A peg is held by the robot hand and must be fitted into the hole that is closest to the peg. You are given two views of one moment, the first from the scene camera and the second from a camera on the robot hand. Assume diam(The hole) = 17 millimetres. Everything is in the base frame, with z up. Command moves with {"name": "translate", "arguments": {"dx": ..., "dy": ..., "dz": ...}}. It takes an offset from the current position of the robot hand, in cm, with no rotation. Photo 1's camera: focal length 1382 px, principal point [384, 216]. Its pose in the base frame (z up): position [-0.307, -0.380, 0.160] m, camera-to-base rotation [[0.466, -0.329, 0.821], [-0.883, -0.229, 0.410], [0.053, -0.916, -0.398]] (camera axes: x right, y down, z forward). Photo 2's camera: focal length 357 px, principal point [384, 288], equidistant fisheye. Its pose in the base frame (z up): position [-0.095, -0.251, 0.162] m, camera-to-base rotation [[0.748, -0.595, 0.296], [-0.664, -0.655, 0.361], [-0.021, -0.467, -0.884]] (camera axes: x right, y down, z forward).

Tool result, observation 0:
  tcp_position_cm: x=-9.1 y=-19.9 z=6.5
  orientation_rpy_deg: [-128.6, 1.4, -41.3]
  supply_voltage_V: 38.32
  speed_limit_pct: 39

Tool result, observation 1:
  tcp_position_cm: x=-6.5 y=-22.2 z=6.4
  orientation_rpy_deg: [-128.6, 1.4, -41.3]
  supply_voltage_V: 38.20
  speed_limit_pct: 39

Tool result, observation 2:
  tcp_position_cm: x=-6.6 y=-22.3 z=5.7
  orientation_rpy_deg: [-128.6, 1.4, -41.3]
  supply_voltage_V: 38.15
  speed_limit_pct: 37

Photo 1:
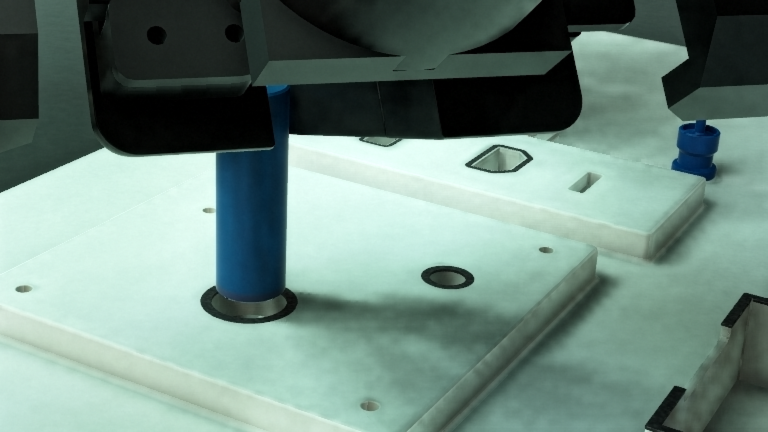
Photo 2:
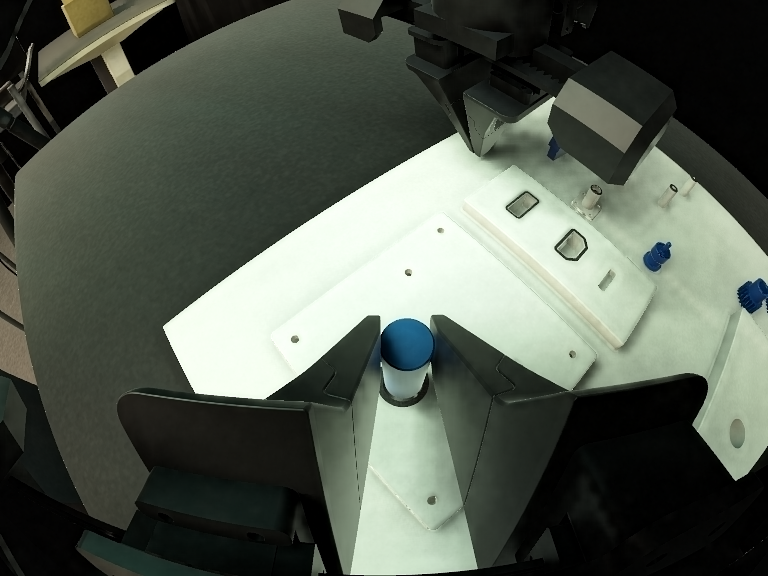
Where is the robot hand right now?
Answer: x=-6.6 y=-22.3 z=5.7
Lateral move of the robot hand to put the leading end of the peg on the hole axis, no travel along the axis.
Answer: {"name": "translate", "arguments": {"dx": 0.0, "dy": 0.0, "dz": 0.0}}
